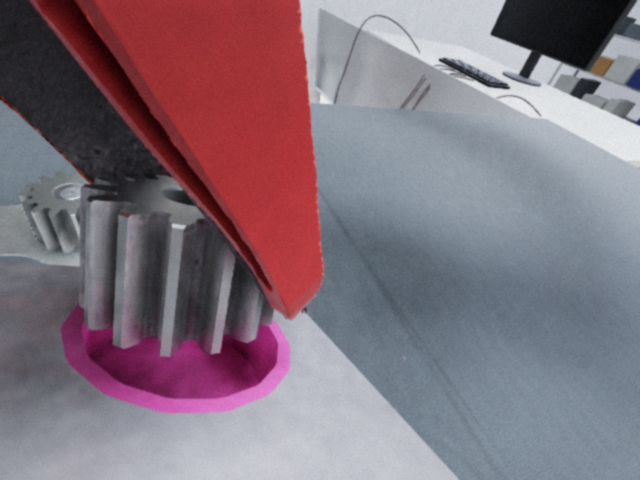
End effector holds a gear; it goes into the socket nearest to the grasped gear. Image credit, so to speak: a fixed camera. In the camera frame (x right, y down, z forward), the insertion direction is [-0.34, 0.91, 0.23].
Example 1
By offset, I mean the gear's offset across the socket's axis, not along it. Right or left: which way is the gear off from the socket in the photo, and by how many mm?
Left, 2.9 mm
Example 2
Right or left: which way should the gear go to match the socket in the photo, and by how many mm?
Right, 2.9 mm
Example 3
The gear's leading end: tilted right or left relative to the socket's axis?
Right
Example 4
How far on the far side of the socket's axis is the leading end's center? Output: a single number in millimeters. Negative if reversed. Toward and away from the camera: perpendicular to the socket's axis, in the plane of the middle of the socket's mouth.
-0.5
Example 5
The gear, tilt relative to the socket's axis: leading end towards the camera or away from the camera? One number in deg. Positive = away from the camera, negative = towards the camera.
1
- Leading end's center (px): [187, 300]
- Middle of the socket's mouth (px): [191, 330]
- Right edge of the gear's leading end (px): [274, 308]
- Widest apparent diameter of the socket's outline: 198 px
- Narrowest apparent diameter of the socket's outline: 111 px
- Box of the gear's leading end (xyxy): [79, 264, 274, 358]
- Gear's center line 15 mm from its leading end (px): [194, 242]
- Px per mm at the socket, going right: 4.2
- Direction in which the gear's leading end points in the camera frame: [-0.22, 0.93, 0.29]
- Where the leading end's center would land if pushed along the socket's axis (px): [179, 329]
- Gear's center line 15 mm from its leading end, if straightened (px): [204, 243]
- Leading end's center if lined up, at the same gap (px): [200, 302]
